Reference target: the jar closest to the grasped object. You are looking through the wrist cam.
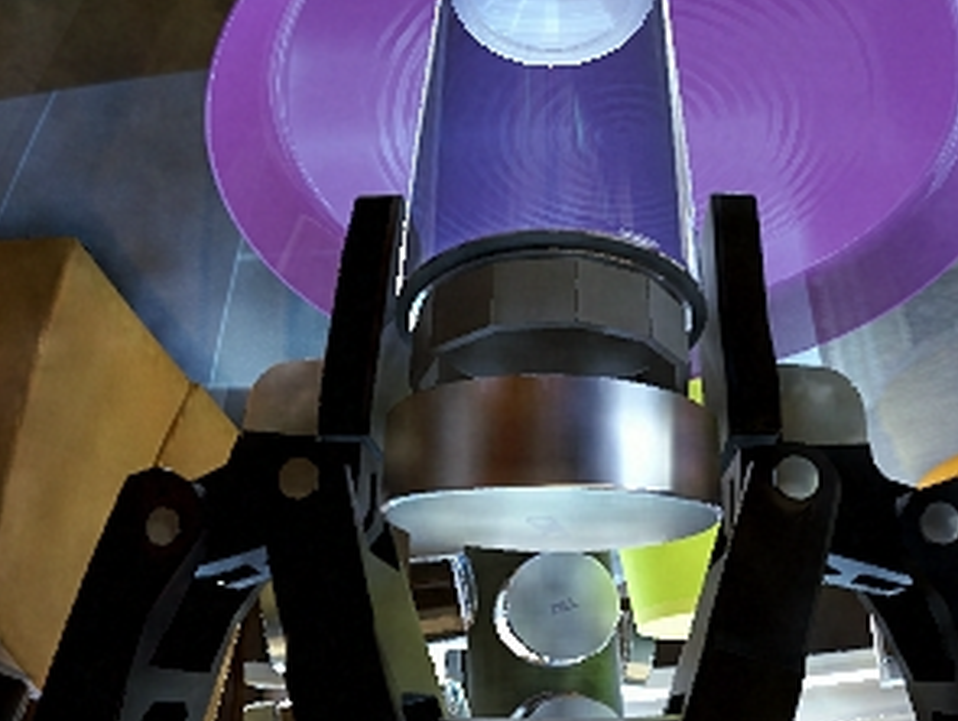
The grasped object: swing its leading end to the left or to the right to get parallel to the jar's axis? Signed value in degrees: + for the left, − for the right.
1

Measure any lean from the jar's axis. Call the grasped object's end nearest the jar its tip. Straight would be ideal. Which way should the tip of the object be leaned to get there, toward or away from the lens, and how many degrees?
Away from the lens, 7°

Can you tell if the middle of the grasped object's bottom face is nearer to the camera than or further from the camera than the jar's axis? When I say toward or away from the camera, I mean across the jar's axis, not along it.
further

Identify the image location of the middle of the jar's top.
(551, 393)

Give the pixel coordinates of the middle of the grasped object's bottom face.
(552, 432)

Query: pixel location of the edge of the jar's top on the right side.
(691, 391)

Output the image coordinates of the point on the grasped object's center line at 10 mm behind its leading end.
(551, 506)

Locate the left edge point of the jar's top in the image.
(411, 393)

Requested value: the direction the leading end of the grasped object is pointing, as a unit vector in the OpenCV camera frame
[-0.03, -0.89, 0.46]

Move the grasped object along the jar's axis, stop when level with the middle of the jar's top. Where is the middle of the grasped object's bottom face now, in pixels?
(551, 398)

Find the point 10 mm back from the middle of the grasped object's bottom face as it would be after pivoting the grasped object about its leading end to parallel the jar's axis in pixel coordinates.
(553, 504)

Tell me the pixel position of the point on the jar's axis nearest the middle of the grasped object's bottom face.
(552, 427)

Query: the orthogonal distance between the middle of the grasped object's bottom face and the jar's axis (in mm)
1.6 mm
